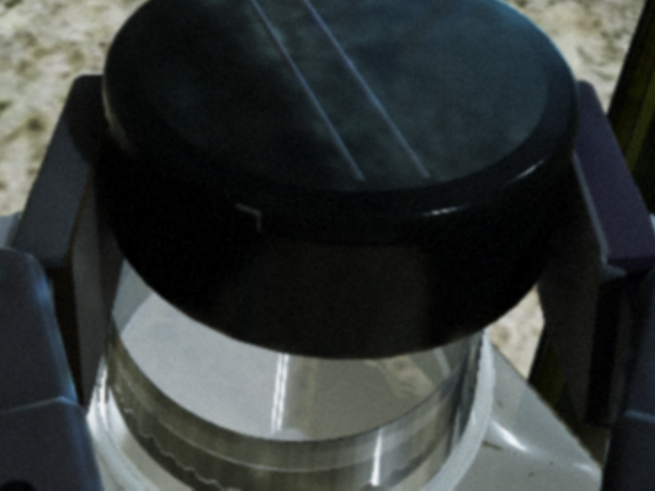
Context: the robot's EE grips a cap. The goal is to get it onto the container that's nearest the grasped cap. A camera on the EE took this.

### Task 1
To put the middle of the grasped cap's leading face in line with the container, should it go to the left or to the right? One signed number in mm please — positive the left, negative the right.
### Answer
3.7
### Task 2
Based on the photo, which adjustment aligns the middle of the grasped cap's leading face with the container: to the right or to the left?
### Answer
Left
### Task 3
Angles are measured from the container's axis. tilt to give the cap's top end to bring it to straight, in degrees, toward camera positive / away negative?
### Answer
+9.1°
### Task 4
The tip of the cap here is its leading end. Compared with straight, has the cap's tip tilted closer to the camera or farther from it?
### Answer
Closer to the camera.
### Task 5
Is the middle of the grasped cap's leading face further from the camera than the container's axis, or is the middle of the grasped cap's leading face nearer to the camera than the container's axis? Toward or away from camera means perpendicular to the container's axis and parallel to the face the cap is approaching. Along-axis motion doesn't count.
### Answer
Further
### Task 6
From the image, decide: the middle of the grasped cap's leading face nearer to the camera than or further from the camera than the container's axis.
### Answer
Further
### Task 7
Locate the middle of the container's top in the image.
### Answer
(293, 268)
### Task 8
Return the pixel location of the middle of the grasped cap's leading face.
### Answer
(330, 190)
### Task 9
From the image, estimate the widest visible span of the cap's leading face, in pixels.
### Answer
449 px
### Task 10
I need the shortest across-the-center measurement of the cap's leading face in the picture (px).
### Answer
293 px
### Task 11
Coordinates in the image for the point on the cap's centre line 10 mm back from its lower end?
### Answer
(336, 125)
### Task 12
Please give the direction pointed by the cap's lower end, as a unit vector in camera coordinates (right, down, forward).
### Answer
[-0.05, 0.87, 0.49]
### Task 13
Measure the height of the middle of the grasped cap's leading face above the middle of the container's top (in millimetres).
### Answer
8.9 mm
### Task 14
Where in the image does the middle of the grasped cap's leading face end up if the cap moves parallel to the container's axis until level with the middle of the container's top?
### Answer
(325, 237)
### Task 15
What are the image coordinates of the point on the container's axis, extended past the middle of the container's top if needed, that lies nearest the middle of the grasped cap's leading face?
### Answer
(296, 222)
